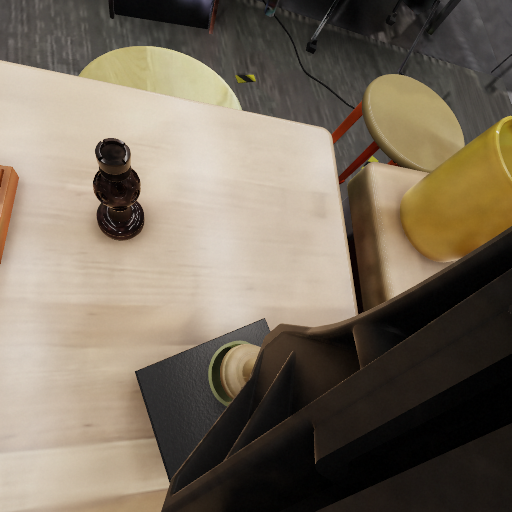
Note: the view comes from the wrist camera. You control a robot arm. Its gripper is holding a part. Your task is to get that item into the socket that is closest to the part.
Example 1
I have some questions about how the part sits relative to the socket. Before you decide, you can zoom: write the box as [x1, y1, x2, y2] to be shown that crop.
[180, 330, 290, 440]
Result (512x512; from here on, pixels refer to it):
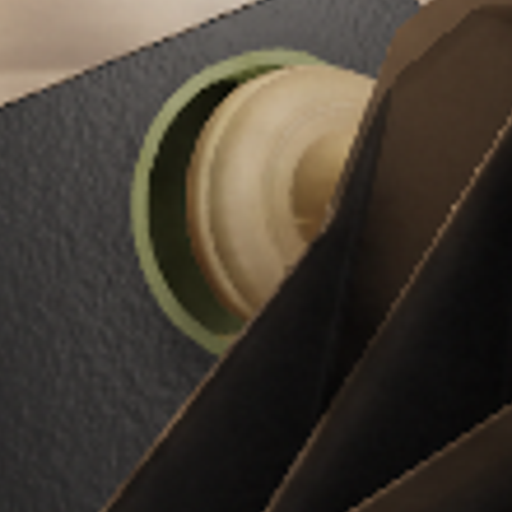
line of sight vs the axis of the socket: 15°

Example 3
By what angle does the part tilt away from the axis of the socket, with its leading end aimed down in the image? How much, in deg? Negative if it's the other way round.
1
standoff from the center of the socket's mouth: 4.4 mm

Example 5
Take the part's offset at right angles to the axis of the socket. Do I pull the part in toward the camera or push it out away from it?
Pull it in toward the camera, 1.6 mm.

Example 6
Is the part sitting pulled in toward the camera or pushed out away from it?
Pushed out away from the camera, 1.6 mm.

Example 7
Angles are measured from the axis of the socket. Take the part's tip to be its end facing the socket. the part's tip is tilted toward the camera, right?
yes

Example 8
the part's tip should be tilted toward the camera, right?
no
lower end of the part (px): (300,201)
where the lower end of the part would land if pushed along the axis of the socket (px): (290,201)
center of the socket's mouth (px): (277,204)
